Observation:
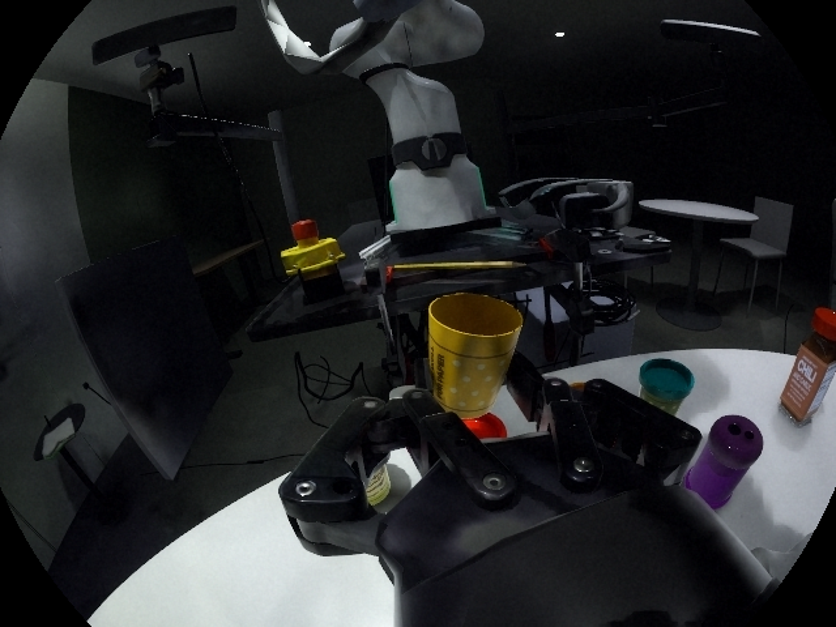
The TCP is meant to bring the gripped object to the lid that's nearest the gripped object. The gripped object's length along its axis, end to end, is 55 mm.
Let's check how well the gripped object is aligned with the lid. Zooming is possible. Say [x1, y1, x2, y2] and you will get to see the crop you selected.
[320, 250, 610, 540]
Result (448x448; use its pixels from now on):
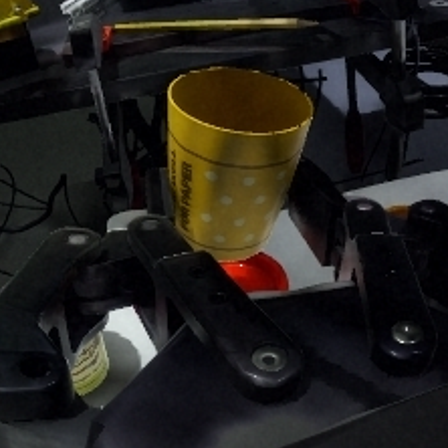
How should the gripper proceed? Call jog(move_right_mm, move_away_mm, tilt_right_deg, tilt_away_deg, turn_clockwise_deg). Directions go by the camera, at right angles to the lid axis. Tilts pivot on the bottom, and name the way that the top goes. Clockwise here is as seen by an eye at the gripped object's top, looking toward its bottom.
jog(1.0, 6.0, -13, 3, 0)
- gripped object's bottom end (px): (220,229)
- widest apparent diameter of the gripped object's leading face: 99 px
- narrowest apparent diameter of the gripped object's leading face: 65 px
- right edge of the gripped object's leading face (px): (268,230)
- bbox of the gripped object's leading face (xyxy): [170, 198, 268, 264]
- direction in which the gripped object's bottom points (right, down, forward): [-0.05, 0.89, 0.45]
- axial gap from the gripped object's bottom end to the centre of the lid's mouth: 37.8 mm
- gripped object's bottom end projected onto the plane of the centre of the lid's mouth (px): (228,296)
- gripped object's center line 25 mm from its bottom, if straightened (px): (213,173)
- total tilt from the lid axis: 13°
